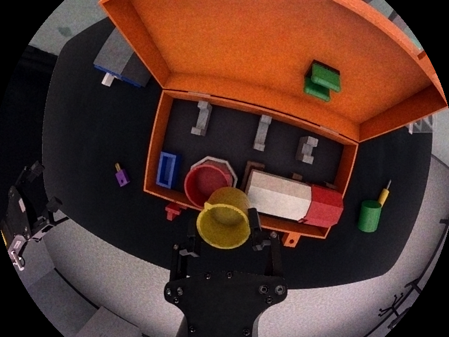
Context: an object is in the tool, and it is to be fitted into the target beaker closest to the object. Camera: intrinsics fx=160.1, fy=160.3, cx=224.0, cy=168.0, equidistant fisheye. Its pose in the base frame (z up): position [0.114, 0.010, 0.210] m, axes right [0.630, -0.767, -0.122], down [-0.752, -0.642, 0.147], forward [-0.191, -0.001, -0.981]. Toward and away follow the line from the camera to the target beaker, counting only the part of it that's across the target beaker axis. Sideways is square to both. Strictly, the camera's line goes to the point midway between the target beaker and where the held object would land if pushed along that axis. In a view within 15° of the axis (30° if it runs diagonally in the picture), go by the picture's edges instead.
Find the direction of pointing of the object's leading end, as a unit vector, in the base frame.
[0.07, 0.02, -1.00]
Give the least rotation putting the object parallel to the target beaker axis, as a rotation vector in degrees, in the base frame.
[-1, 4, 0]
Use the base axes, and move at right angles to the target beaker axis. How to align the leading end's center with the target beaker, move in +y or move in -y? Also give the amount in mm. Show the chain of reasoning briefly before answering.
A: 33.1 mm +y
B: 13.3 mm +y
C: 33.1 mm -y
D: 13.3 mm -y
Move right ≈ -33.5 mm, along [0.23, -0.97, 0.00]
Move away from the camera ≈ -2.8 mm, along [-0.97, -0.23, 0.00]
y: -33.5 × -0.97 + -2.8 × -0.23 = 33.1 mm
Answer: A
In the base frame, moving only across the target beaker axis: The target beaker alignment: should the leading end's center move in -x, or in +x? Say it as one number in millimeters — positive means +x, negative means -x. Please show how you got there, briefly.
Move right ≈ -33.5 mm, along [0.23, -0.97, 0.00]
Move away from the camera ≈ -2.8 mm, along [-0.97, -0.23, 0.00]
x: -33.5 × 0.23 + -2.8 × -0.97 = -5.0 mm
Answer: -5.0
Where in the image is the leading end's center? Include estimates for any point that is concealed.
(229,207)
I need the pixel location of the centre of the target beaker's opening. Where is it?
(206,187)
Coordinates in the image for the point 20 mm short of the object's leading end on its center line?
(226,215)
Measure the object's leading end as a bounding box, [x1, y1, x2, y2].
[208, 186, 250, 225]
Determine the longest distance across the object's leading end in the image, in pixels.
43
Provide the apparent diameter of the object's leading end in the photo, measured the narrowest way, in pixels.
38
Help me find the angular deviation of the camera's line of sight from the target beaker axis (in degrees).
21
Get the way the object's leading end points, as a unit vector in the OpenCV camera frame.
[0.15, -0.22, 0.96]
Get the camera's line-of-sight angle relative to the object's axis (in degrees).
27
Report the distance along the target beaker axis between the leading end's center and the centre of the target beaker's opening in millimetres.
Can't tell exactly from this far: probably 7 to 27 mm. A closer look would help.
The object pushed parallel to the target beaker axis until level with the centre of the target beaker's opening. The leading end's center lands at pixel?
(230,202)
